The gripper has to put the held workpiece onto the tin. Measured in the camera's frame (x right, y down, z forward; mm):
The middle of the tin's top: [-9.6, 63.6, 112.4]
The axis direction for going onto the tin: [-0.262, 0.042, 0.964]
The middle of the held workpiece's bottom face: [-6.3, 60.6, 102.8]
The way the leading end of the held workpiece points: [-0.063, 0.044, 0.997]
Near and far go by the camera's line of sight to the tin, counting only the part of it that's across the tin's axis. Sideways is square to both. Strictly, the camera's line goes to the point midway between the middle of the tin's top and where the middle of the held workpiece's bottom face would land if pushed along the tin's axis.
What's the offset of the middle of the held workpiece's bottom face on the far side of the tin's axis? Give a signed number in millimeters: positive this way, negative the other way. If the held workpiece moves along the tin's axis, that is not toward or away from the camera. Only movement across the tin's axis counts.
-2.2

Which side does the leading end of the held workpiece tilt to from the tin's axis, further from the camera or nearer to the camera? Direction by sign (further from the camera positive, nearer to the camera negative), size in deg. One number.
+4

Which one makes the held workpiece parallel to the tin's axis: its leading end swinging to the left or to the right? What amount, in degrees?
Left, 11°

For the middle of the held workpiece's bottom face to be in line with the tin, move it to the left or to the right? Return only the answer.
Left
